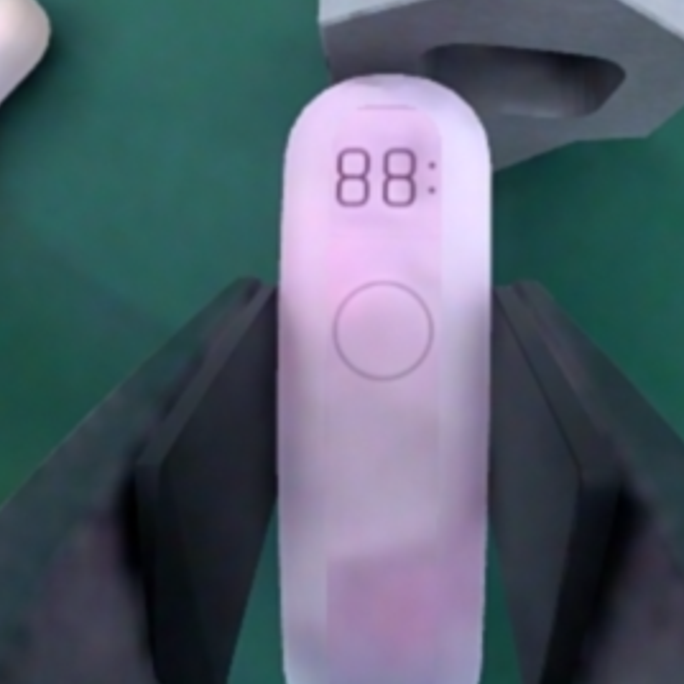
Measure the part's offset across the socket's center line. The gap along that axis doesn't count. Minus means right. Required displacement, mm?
-19.8 mm
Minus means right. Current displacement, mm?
19.8 mm
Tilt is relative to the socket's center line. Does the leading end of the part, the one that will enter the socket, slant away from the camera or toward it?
away
